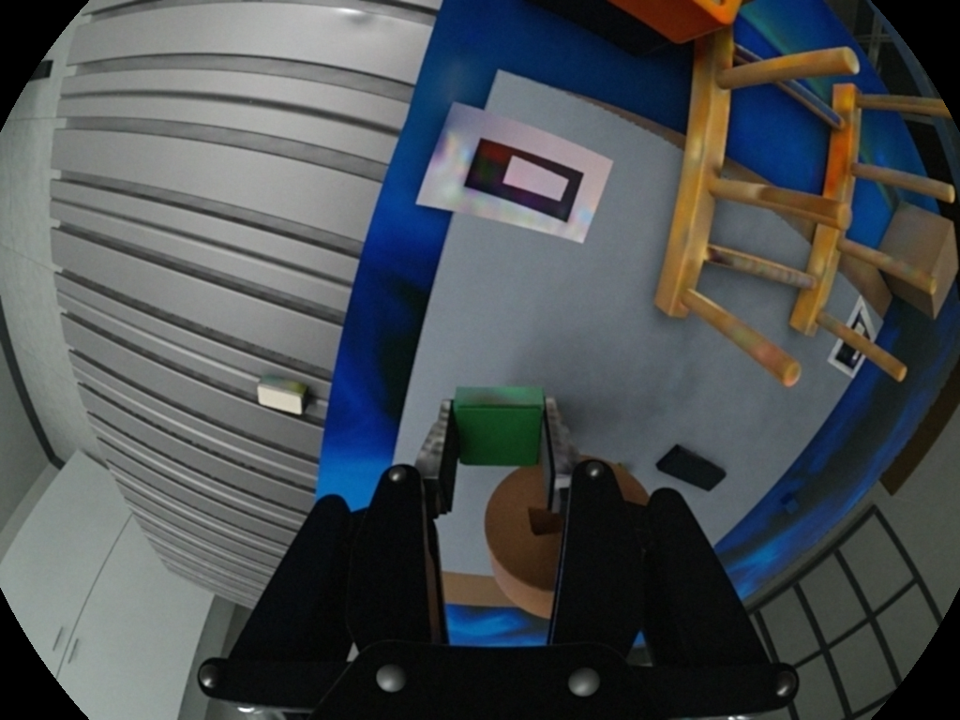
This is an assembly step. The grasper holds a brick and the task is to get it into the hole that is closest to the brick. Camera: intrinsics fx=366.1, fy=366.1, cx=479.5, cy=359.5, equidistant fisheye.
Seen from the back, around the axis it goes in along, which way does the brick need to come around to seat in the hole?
Counterclockwise
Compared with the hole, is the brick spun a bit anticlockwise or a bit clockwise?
clockwise
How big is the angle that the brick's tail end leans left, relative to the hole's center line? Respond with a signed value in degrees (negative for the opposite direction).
-4.4
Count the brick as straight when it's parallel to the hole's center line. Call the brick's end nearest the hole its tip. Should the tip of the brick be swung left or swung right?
It should be swung right.
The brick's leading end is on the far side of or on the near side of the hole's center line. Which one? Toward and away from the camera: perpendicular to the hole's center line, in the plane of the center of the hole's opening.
Far side
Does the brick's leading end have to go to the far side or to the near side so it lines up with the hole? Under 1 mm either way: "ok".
Near side
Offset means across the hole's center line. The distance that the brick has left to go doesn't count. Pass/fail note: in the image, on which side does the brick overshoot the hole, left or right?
Left
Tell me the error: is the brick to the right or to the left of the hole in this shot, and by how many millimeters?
To the left, 30 millimeters
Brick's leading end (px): [499, 458]
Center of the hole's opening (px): [571, 515]
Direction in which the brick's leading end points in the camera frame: [0.03, 0.85, 0.53]
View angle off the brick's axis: 42.5°
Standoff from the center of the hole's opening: 23 mm
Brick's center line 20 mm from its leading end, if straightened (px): [494, 421]
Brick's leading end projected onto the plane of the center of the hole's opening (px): [502, 492]
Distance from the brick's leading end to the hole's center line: 33 mm
